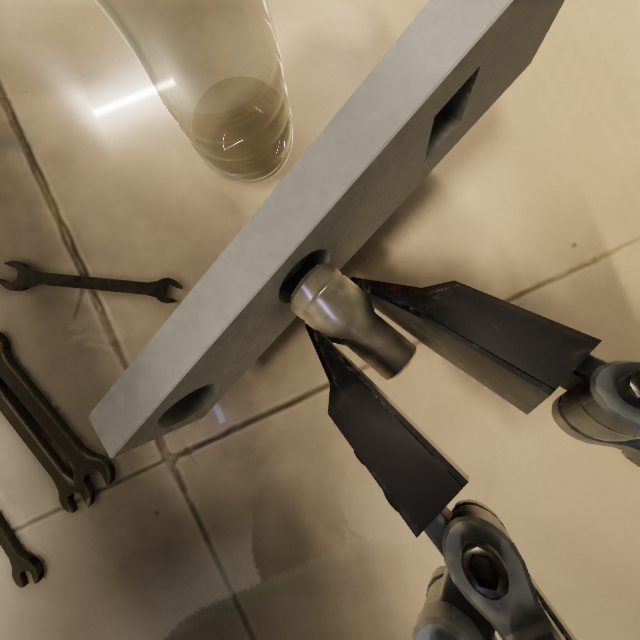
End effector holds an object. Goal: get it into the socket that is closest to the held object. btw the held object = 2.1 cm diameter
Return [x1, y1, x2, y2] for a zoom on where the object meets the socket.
[220, 210, 460, 450]
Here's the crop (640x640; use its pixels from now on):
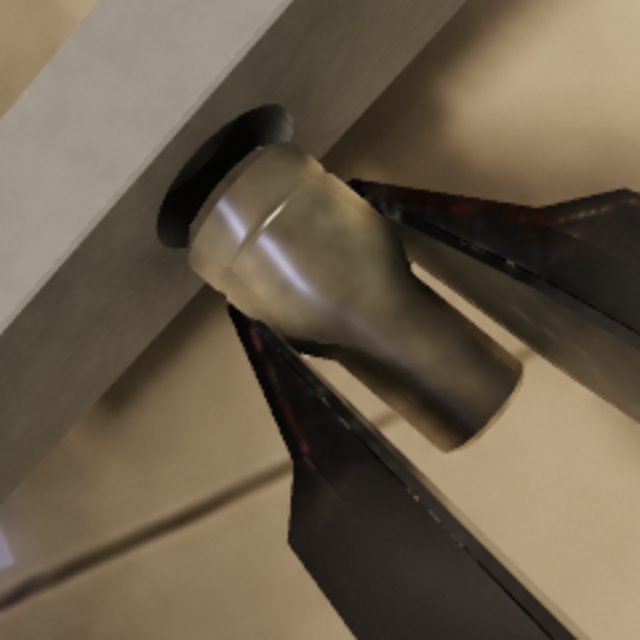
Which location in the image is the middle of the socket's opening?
x=228, y=181
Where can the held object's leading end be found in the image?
x=232, y=198
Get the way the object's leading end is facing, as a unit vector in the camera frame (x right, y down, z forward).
[-0.75, -0.65, 0.14]
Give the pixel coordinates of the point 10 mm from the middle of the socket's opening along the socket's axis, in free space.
x=280, y=231
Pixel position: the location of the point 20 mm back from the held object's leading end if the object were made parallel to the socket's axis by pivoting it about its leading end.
x=339, y=302
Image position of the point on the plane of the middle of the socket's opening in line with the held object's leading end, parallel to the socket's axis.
x=224, y=190
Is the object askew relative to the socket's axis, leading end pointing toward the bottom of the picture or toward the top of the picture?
down
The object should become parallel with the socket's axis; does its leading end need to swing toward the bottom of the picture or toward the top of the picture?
up
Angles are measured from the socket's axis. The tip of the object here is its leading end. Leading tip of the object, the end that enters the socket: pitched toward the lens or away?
Toward the lens
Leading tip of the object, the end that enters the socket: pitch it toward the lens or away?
Away
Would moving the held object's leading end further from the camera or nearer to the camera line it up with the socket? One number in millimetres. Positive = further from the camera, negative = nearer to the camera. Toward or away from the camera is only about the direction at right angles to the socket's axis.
-1.2
